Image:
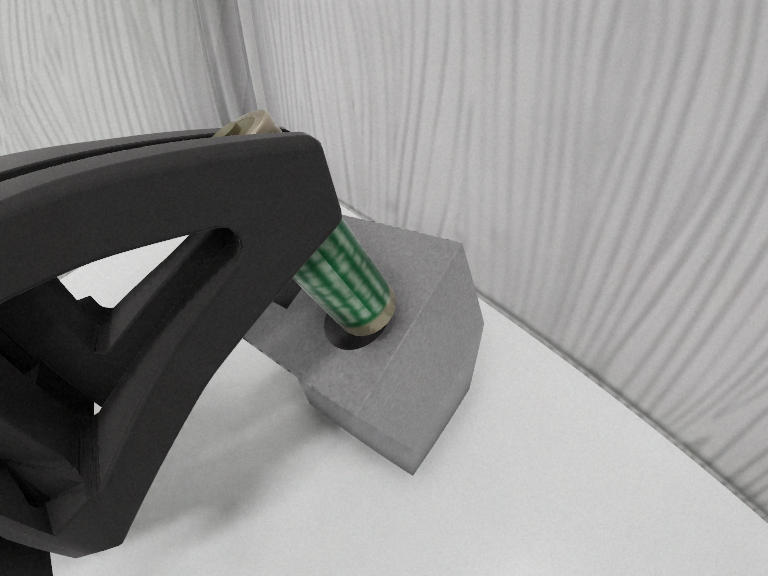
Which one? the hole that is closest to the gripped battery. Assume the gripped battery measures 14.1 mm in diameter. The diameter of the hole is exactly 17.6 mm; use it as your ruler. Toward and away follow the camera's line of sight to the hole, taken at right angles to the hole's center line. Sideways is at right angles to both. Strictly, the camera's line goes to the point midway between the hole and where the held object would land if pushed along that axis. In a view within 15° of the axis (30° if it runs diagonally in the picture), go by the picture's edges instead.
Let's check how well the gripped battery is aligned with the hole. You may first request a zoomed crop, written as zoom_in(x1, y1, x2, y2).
zoom_in(260, 220, 460, 420)
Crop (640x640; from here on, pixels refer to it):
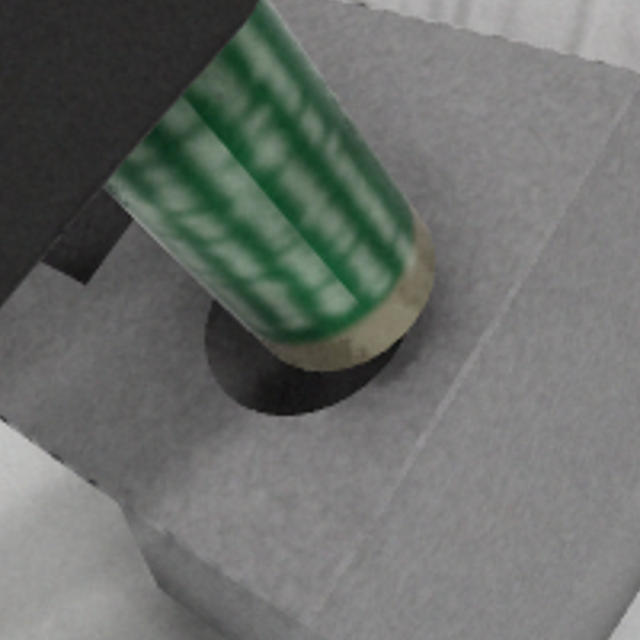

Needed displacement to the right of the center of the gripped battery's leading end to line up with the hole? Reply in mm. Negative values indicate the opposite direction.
-3.4

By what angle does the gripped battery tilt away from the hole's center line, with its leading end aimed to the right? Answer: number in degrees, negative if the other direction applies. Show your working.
Leading end at (347, 287)
20 mm back along its center line: (205, 119)
If it were straight, that would be at (217, 113)
The difference has a component of 13.0 px to the left
At about 17.11 px/mm, that's 13.0 / 17.11 = 0.8 mm
Its rear end leans asin(0.8 / 20) = 2° that way, so its leading end points to the right
So: 2

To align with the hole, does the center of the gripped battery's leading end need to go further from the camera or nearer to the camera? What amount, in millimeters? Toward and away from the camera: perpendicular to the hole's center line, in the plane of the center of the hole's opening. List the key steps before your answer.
Leading end at (347, 287), hole at (306, 310)
Gap along the axis ≈ 4.7 mm
Pushed straight in, it lands at (372, 319)
Its miss has a component of 47.6 px nearer to the camera
Scale that way ≈ 10.44 px/mm
Offset = 47.6 / 10.44 = 4.6 mm
So: 4.6 mm further

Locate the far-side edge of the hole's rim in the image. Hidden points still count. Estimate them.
(255, 244)

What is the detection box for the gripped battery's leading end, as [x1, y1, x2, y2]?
[260, 204, 440, 377]

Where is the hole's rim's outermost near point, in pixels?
(365, 386)

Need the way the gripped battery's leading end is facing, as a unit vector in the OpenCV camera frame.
[0.39, 0.53, 0.75]

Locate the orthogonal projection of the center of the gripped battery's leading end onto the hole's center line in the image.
(280, 279)
